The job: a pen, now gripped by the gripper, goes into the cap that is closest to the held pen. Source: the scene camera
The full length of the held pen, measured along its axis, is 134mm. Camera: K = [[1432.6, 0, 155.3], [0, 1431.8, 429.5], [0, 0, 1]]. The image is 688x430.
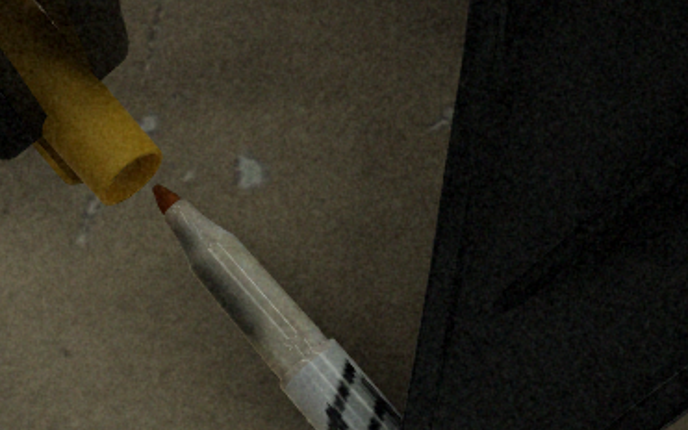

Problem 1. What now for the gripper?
Move the pen 1.7 mm to the left and 6.2 mm nearer to the camera. Then slide it straight in.
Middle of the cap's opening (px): [132, 178]
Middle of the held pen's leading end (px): [155, 186]
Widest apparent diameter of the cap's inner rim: 68 px
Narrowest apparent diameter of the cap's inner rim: 24 px
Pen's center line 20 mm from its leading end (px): [243, 289]
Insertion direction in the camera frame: [-0.62, -0.75, 0.21]
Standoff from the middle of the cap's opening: 0.8 mm
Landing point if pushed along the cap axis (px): [151, 182]
